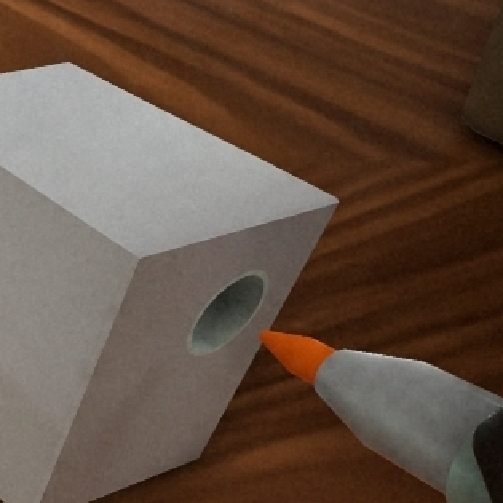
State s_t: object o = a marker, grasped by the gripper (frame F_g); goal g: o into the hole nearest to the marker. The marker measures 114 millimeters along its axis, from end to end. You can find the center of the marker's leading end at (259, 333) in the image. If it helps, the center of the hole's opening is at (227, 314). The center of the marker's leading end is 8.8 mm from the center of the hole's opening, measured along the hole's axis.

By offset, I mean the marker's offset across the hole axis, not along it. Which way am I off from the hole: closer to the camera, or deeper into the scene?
Closer to the camera.
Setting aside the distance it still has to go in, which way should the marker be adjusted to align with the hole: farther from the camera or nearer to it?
Farther
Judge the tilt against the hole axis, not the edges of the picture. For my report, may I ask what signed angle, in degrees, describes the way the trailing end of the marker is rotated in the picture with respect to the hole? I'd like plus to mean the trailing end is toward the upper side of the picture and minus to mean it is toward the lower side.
+5°
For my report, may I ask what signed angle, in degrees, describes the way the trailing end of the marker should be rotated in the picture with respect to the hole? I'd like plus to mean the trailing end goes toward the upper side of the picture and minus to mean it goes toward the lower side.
-5°
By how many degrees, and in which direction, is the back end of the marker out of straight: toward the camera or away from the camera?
9°, toward the camera
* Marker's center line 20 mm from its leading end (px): (429, 423)
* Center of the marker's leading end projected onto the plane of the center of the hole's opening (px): (199, 293)
